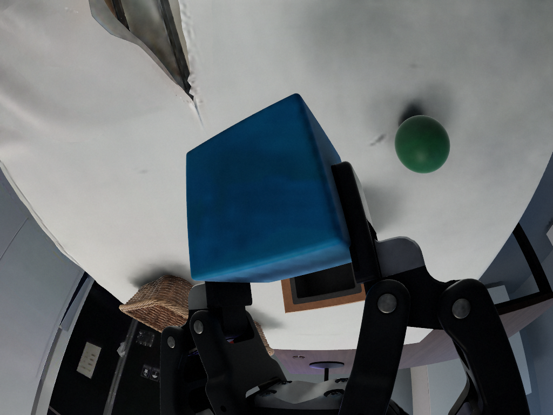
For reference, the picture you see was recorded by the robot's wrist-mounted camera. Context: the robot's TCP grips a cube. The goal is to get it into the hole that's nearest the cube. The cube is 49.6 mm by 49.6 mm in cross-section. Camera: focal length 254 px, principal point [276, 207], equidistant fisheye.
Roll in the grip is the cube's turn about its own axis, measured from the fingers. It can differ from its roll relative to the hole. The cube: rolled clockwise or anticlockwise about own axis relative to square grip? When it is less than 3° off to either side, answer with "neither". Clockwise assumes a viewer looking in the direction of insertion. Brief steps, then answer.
Across its leading end, its midline runs from [293, 173] to [315, 272]
Square in the fingers, that would run from [294, 173] to [314, 272]
So it's rolled about 1° anticlockwise
=> neither
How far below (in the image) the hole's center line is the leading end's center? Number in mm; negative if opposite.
-21.0
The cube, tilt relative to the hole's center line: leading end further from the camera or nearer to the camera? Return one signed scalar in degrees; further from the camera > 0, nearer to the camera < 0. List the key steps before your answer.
Leading end at [304, 219]
30 mm back along its center line: [273, 202]
If it were straight, that would be at [272, 199]
The difference has a component of 1.5 px nearer to the camera
At about 2.27 px/mm, that's 1.5 / 2.27 = 0.7 mm
Its tail end leans asin(0.7 / 30) = 1° that way, so its leading end points further from the camera
=> +1
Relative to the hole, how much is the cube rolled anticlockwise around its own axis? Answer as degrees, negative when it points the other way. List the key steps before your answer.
Across its leading end, its midline runs from [293, 173] to [315, 272]
Matched to the hole, that would run from [295, 173] to [313, 272]
So it's rolled about 2° anticlockwise
=> +2
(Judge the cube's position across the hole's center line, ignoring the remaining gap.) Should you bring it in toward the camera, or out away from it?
Out away from it
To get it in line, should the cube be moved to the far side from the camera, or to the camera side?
To the far side from the camera, 21.7 mm.
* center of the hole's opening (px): [320, 264]
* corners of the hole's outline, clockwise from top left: [289, 242], [343, 227], [355, 287], [297, 298]
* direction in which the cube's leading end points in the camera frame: [0.47, 0.25, 0.84]
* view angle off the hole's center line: 20°
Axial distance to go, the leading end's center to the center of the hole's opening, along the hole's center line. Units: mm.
Hard to tell from this far: about 90 to 113 mm. A closer look would help.
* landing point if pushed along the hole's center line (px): [352, 250]
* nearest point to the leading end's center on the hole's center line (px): [252, 244]
